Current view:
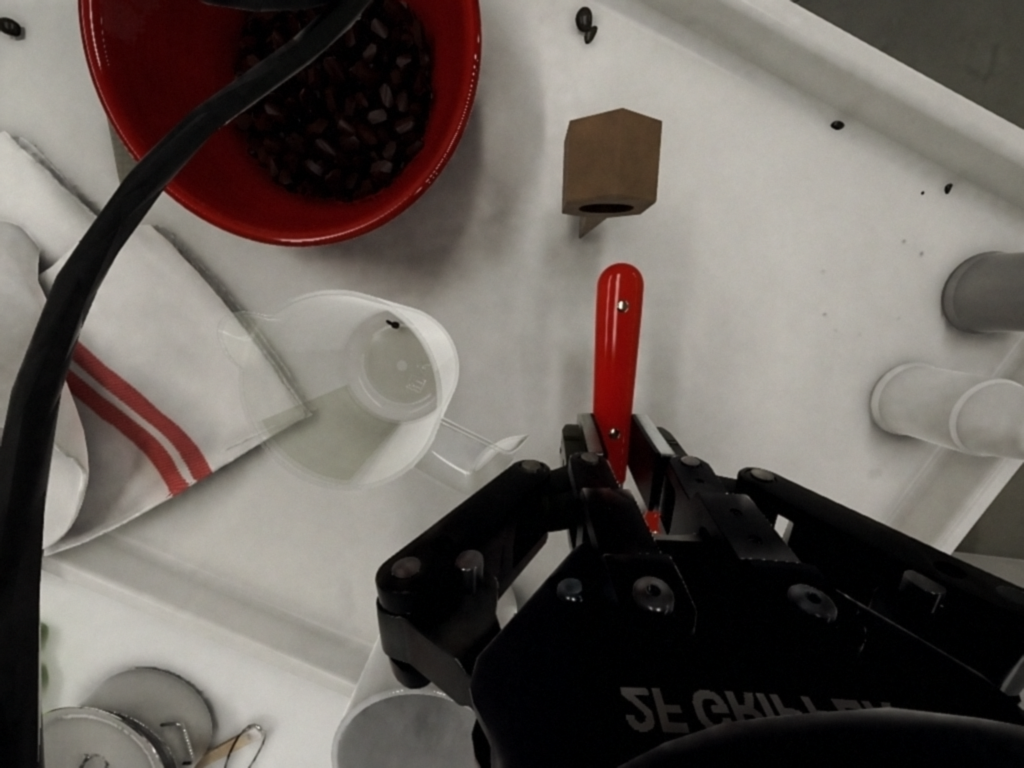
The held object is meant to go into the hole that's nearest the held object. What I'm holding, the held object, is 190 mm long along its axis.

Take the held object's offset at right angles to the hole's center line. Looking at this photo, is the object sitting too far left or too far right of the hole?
It's sitting too far right.
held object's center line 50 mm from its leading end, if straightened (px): (613, 391)
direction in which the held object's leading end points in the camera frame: [0.03, -0.99, -0.14]
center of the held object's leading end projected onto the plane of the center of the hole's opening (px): (625, 204)
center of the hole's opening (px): (606, 208)
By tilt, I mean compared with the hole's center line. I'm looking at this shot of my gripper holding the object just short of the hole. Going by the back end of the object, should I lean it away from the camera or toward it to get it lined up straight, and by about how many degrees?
Away from the camera, 3°
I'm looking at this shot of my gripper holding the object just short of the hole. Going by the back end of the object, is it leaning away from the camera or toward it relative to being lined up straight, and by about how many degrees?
Toward the camera, 3°
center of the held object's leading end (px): (621, 263)
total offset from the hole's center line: 8.7 mm
